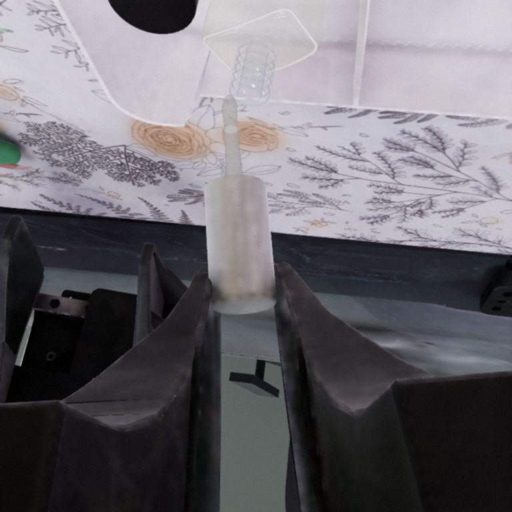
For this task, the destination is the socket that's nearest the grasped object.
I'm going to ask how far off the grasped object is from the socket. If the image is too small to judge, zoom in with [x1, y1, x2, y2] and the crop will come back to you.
[140, 30, 340, 230]
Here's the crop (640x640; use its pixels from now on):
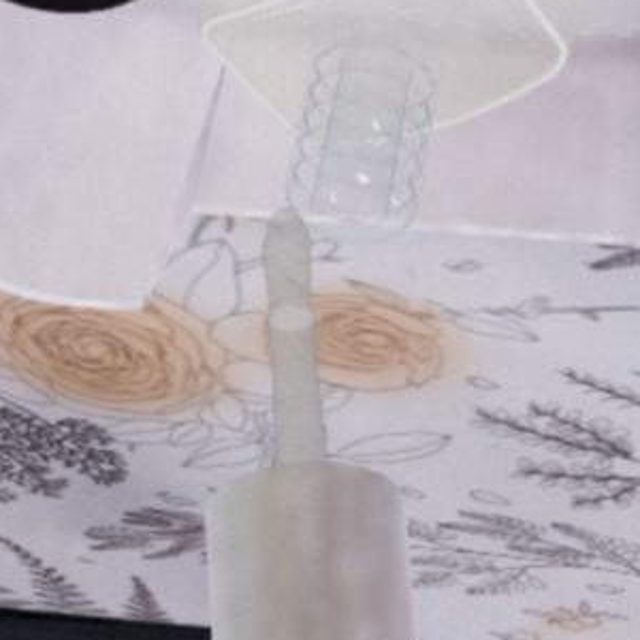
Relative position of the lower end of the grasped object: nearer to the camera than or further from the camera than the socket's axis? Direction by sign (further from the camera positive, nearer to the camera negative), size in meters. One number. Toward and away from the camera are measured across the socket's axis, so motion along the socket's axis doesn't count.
-0.0035
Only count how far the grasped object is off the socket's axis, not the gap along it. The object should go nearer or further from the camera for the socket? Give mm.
Further, 3.5 mm.
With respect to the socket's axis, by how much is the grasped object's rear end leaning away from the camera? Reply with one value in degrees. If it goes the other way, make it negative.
-2.9
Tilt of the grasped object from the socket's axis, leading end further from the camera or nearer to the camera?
Further
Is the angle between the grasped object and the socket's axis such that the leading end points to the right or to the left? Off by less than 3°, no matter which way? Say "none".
Left
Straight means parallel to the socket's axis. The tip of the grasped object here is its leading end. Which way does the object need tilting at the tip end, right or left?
Right
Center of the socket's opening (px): (349, 209)
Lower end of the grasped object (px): (283, 214)
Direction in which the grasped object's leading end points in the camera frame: [-0.08, -0.93, 0.35]
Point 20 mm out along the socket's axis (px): (308, 414)
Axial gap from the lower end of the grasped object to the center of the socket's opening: 0.0043 m
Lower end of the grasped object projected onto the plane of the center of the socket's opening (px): (293, 171)
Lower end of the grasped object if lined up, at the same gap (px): (340, 251)
